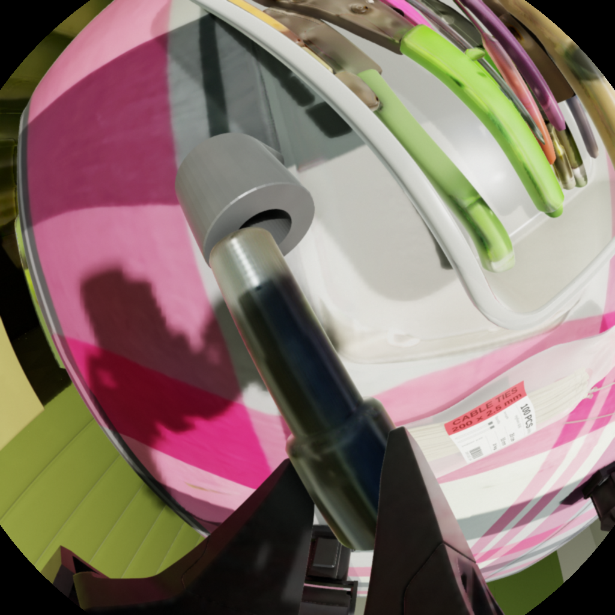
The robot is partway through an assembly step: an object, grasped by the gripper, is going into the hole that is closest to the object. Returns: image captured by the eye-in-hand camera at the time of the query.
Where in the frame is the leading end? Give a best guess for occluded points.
(239, 247)

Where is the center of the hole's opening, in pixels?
(263, 235)

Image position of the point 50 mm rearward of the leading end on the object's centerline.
(316, 398)

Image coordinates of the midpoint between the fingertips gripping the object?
(344, 456)

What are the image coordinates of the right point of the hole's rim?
(291, 217)

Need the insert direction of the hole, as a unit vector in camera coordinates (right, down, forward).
[-0.53, -0.79, 0.30]

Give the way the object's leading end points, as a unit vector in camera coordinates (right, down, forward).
[-0.47, -0.87, 0.17]

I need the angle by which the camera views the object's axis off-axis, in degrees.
61°

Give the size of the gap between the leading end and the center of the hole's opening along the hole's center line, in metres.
0.0029 m

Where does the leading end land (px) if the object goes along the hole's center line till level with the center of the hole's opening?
(235, 240)

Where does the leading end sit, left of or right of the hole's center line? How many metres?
left, 0.0085 m

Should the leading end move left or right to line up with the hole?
right

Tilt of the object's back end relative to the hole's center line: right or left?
left

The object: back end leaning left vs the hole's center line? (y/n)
yes

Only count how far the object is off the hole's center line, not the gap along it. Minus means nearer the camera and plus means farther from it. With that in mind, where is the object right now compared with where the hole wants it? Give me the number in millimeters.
-5.5 mm

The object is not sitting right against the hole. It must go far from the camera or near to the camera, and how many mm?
Far from the camera, by 5.5 mm.

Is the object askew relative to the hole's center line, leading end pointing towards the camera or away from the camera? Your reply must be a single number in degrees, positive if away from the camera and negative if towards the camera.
-7

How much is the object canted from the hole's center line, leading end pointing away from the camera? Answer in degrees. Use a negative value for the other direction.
-7
